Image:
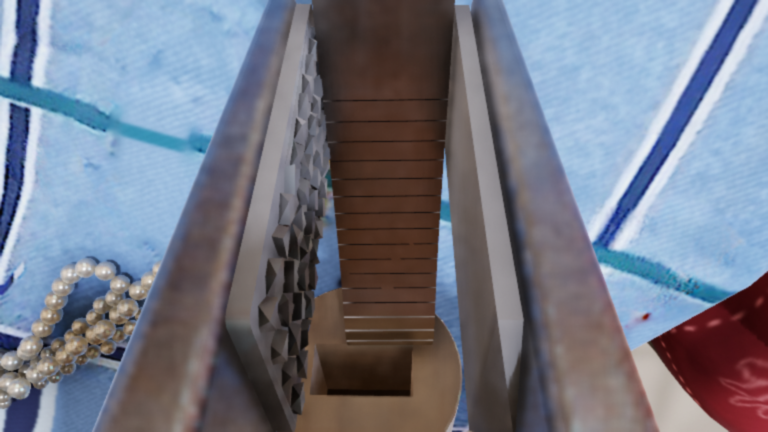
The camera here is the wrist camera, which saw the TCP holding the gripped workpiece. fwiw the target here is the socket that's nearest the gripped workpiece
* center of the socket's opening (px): (362, 369)
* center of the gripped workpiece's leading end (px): (390, 340)
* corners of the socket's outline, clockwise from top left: (315, 343), (412, 344), (413, 396), (309, 394)
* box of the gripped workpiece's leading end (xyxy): [347, 331, 432, 349]
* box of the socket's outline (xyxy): [309, 343, 413, 396]
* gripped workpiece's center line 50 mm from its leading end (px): (386, 140)
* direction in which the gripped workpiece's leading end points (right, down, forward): [0.02, 0.78, 0.63]
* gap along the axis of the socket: 0 mm
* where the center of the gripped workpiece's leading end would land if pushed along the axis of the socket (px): (390, 340)
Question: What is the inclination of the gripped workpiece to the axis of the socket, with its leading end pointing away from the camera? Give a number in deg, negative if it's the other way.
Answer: -13.5
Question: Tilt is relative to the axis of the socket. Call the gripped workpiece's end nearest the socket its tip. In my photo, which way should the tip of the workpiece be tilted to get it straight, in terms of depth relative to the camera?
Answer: Away from the camera
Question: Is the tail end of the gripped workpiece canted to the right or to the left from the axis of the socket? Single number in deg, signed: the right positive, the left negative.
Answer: 1.0
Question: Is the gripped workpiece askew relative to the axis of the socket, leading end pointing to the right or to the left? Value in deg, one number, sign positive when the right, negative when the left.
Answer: -1.0
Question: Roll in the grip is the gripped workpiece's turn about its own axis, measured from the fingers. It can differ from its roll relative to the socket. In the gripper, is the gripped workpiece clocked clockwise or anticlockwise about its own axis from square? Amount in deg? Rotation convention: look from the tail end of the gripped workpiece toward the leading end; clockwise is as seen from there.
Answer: anticlockwise, 0.6 degrees
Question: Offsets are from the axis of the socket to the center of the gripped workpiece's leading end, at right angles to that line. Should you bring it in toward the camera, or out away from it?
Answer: In toward the camera
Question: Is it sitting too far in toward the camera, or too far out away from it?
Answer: Too far out away from it
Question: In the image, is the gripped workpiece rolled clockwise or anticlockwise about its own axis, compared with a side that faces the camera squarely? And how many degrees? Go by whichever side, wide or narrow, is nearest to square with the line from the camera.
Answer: clockwise, 0.7 degrees
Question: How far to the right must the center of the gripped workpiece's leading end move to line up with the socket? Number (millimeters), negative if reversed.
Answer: -6
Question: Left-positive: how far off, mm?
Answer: -6 mm
